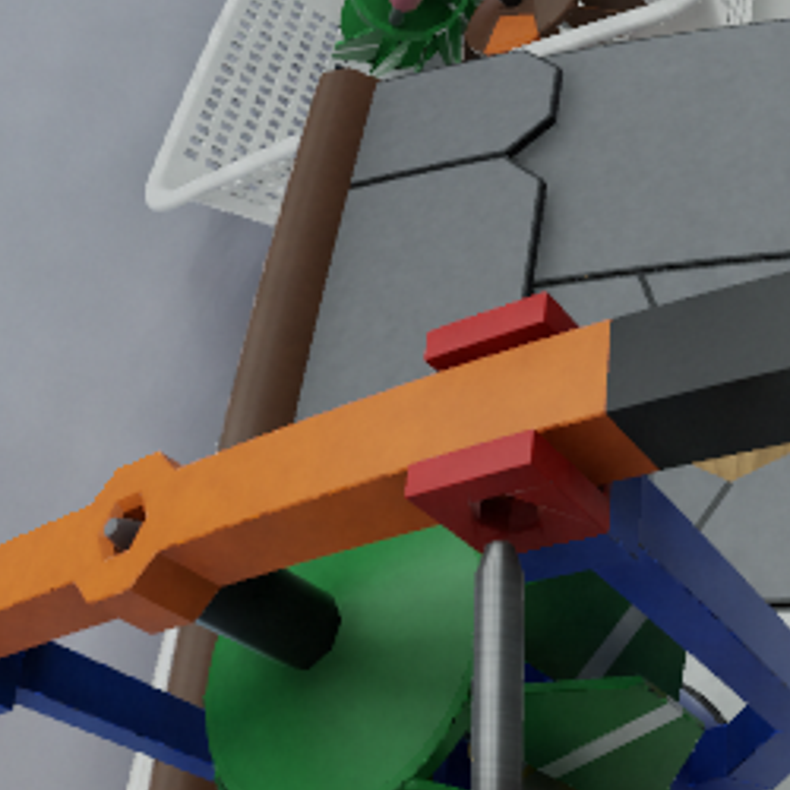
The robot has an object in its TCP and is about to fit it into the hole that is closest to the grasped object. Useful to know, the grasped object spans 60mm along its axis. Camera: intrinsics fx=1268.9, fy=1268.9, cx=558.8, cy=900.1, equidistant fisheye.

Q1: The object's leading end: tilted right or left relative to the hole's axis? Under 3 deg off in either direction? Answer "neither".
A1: left

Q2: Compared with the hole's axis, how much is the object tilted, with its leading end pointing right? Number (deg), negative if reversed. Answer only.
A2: -4

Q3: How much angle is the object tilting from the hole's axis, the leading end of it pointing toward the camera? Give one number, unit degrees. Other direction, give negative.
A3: 10

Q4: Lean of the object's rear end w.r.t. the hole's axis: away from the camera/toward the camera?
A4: away

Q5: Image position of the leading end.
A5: (500, 544)

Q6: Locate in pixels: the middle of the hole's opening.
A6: (506, 515)

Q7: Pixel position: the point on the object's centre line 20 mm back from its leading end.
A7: (497, 704)

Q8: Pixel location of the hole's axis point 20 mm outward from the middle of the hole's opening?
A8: (492, 666)

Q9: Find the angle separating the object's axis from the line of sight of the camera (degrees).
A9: 72 deg

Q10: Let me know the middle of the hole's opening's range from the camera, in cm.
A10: 15.5 cm

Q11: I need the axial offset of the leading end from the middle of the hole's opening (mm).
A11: 2.9 mm

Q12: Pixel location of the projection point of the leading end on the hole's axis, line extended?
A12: (504, 535)

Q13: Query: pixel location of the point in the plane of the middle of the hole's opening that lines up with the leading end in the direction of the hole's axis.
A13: (502, 523)

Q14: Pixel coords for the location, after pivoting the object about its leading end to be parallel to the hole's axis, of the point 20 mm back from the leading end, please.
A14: (485, 696)
